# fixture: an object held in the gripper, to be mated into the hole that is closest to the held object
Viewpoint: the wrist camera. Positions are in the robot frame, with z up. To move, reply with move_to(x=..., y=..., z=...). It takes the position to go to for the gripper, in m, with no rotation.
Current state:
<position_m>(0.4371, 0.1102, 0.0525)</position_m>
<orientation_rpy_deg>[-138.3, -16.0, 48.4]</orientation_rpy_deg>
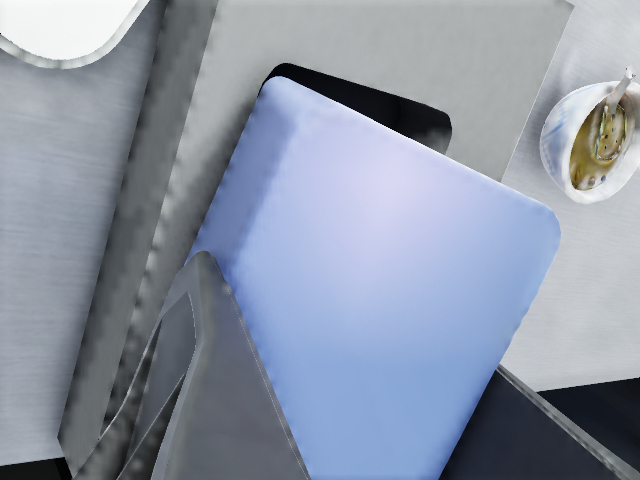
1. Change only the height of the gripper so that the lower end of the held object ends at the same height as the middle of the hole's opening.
move_to(x=0.4371, y=0.1102, z=0.0409)
